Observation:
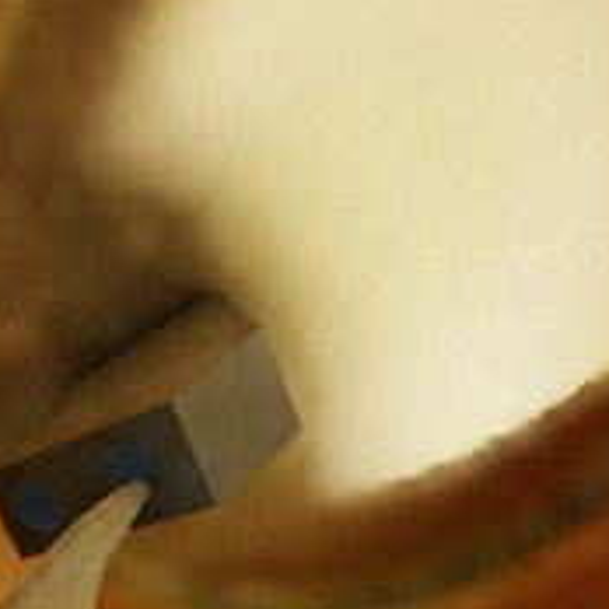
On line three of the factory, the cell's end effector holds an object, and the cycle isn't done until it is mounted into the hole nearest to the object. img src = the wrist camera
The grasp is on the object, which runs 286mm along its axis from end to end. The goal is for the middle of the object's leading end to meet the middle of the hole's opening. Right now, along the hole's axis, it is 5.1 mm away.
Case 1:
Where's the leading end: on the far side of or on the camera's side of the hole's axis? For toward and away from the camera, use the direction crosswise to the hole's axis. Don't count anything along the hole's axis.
Camera's side
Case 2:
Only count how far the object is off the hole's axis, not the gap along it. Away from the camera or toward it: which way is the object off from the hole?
toward
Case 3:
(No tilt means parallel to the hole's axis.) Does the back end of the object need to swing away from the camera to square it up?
No
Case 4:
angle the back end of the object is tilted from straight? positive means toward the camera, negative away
-3.2°
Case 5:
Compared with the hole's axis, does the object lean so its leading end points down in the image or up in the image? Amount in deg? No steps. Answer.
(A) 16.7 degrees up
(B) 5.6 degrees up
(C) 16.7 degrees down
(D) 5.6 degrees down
B
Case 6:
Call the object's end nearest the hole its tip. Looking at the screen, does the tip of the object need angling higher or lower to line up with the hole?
Lower
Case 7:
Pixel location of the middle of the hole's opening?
[132, 475]
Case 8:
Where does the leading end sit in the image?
[139, 486]
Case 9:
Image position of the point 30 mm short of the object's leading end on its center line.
[58, 574]
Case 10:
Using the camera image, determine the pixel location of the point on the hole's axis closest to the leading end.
[118, 487]
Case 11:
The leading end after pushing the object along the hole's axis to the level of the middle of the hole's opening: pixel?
[153, 475]
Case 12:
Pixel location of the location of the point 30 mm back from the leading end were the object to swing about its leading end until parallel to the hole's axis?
[53, 559]
